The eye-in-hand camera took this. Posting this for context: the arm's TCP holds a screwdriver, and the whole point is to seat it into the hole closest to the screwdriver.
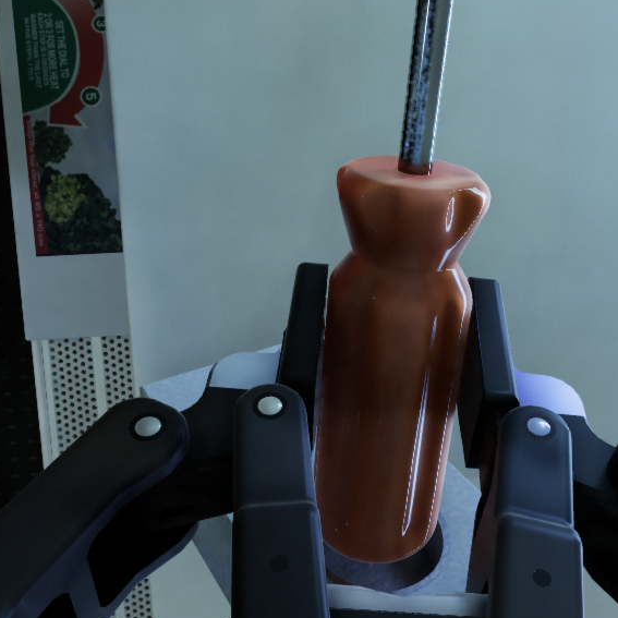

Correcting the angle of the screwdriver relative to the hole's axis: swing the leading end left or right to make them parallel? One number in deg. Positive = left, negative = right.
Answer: +2
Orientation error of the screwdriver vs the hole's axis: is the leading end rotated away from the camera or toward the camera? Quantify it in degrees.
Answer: toward, 6 degrees
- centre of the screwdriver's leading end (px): [371, 524]
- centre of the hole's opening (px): [377, 532]
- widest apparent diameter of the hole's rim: 133 px
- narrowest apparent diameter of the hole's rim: 106 px
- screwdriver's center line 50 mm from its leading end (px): [393, 340]
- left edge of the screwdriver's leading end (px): [315, 515]
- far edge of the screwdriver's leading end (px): [378, 486]
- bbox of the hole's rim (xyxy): [311, 482, 443, 591]
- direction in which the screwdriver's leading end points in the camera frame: [-0.10, 0.92, 0.38]
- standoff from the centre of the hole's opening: 2.7 mm
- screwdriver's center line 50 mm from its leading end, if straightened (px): [397, 355]
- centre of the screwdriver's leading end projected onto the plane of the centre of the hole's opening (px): [370, 531]
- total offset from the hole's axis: 1.8 mm
